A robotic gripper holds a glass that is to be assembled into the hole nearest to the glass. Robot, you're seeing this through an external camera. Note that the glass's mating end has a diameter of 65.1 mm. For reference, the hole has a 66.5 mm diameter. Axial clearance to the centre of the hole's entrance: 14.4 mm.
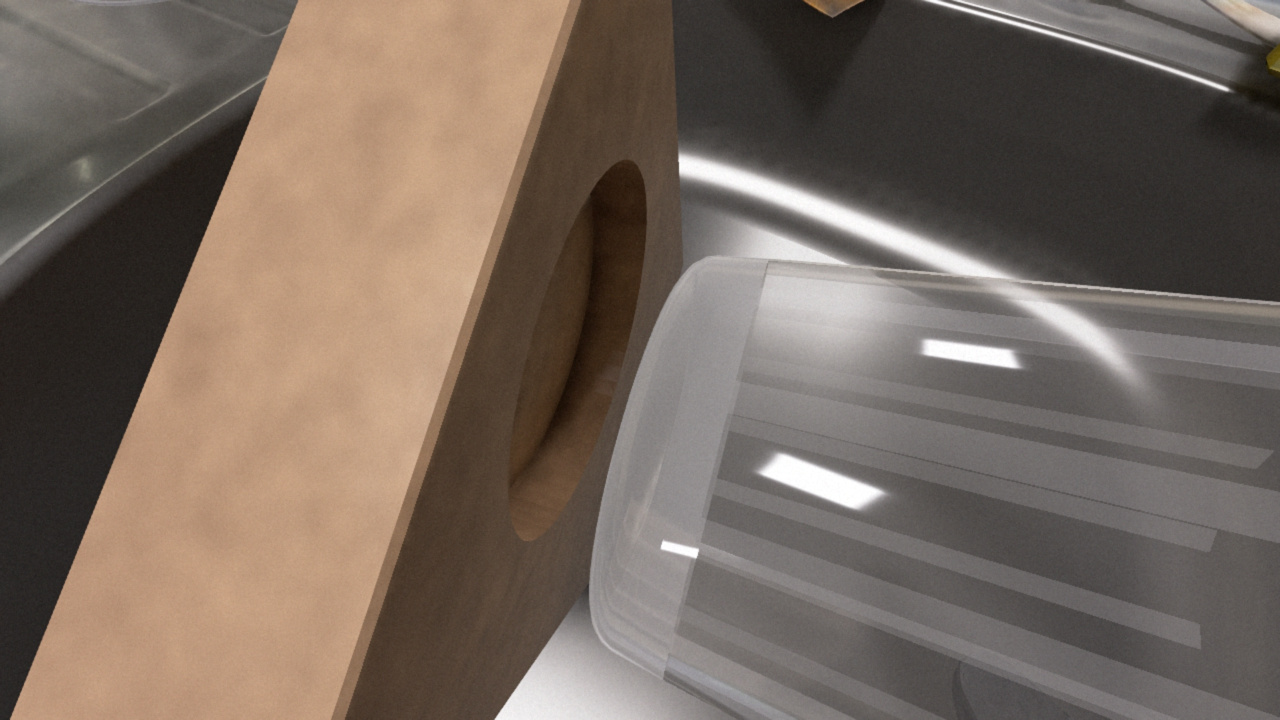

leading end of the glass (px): (651, 438)
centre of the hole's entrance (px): (594, 353)
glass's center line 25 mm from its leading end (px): (802, 480)
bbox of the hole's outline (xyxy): [508, 159, 646, 541]
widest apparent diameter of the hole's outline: 393 px
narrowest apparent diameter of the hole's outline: 94 px
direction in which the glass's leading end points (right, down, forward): [-0.95, -0.24, 0.21]

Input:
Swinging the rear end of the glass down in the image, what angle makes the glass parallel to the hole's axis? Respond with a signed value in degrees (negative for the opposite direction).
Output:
1

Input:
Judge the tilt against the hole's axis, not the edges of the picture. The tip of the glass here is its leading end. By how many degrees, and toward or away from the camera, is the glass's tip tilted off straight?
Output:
4 degrees, away from the camera.

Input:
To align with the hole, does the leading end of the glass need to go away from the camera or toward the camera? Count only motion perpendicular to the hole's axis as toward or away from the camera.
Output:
away

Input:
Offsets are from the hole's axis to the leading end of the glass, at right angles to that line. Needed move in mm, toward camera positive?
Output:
-3.4 mm
